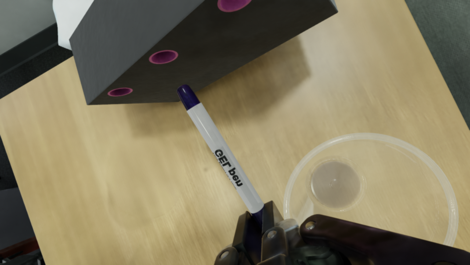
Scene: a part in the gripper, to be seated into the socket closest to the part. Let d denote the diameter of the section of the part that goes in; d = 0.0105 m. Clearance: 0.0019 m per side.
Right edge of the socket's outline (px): (175, 54)
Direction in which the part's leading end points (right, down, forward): [-0.51, -0.85, -0.14]
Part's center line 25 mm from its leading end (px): (203, 121)
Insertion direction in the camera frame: [-0.29, -0.96, 0.05]

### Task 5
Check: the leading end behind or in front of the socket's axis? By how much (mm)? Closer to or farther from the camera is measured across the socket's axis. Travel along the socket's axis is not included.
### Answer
1.7 mm behind
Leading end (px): (180, 86)
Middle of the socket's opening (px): (163, 57)

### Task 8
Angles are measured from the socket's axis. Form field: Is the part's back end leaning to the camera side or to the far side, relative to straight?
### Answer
The back end leans 7.9° to the far side.

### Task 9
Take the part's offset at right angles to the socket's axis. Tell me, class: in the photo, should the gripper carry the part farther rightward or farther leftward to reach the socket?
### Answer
It should carry it farther leftward.
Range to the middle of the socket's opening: 14.6 cm
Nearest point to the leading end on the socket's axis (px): (172, 87)
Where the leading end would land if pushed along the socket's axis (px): (172, 56)
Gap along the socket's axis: 18.6 mm

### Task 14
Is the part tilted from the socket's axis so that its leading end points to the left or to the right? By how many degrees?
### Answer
15.7 degrees left

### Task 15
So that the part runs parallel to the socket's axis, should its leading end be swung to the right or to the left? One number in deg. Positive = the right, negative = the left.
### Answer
+15.7
